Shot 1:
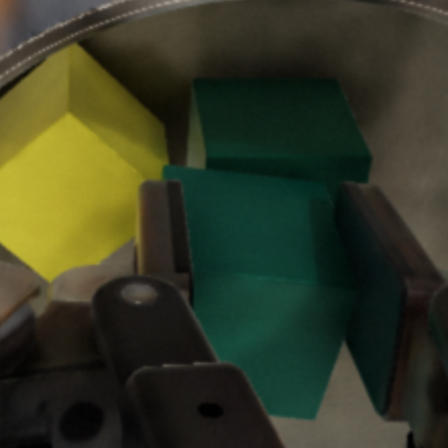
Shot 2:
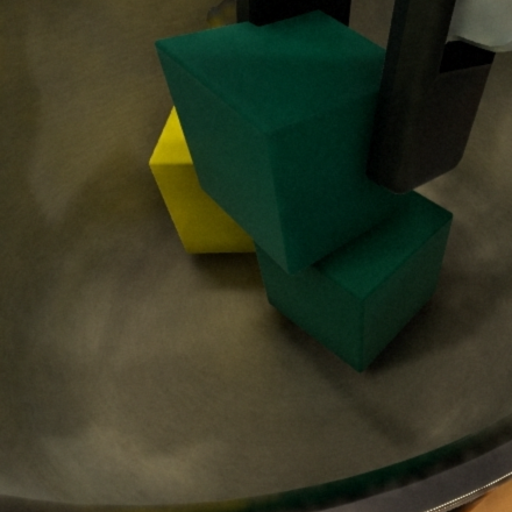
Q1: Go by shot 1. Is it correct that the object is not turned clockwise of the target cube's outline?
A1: No
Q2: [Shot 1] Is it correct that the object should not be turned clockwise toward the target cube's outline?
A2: Yes
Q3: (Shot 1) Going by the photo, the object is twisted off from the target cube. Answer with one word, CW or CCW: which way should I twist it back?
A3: CCW
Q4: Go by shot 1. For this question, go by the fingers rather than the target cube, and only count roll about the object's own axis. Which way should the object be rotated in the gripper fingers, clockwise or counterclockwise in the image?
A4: Counterclockwise
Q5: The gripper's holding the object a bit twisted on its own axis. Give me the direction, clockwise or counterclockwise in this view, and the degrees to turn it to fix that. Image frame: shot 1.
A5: Counterclockwise, 5°
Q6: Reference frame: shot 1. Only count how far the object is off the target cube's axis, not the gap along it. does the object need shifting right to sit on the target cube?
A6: yes
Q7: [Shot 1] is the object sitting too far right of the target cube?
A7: no
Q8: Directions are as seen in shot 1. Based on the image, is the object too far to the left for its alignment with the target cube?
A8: Yes
